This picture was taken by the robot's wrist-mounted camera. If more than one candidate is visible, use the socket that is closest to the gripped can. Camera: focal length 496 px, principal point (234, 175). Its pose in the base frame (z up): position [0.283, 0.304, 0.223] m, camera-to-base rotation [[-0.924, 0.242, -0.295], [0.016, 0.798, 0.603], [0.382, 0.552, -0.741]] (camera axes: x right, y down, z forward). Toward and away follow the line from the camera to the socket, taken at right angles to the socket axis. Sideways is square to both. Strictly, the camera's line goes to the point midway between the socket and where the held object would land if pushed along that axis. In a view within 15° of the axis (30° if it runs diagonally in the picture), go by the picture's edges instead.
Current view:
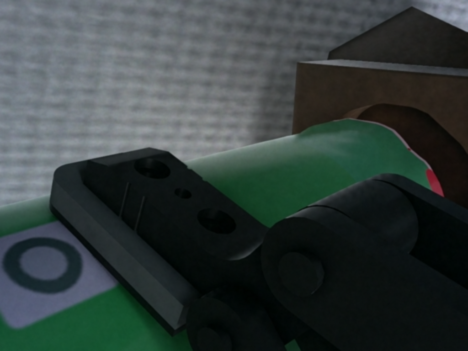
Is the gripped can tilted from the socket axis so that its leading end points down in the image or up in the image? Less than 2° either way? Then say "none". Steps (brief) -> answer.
Leading end at (355, 205)
50 mm back along its center line: (287, 240)
If it were straight, that would be at (290, 242)
The difference has a component of 3.5 px up in the image
At about 3.02 px/mm, that's 3.5 / 3.02 = 1.2 mm
Its back end leans asin(1.2 / 50) = 1° that way, so its leading end points down in the image
Final answer: none
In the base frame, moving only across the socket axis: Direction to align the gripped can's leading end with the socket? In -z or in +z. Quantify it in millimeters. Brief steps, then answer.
Move down in the image ≈ 0.4 mm, along [-0.20, 0.58, 0.79]
Move away from the camera ≈ -4.8 mm, along [0.50, 0.76, -0.43]
z: 0.4 × 0.79 + -4.8 × -0.43 = 2.4 mm
Final answer: +z, 2.4 mm
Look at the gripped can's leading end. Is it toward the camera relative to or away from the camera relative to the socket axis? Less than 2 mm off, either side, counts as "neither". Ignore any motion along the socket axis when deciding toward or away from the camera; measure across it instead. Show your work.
Leading end at (355, 205), socket at (386, 187)
Gap along the axis ≈ 23.1 mm
Pushed straight in, it lands at (377, 192)
Its miss has a component of 10.1 px away from the camera
Scale that way ≈ 2.08 px/mm
Offset = 10.1 / 2.08 = 4.9 mm
Final answer: Away
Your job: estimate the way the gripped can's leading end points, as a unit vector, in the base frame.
[-0.85, 0.31, -0.42]
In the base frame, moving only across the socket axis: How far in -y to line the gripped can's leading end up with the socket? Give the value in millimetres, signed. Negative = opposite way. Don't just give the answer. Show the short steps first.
Move down in the image ≈ 0.4 mm, along [-0.20, 0.58, 0.79]
Move away from the camera ≈ -4.8 mm, along [0.50, 0.76, -0.43]
y: 0.4 × 0.58 + -4.8 × 0.76 = -3.4 mm
Final answer: +3.4
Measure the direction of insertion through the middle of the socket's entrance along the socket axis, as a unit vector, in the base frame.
[-0.84, 0.30, -0.44]
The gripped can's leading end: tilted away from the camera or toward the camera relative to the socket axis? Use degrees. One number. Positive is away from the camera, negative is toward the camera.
-1
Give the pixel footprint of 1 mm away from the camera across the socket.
2.1
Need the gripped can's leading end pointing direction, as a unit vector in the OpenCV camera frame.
[0.63, -0.19, 0.75]
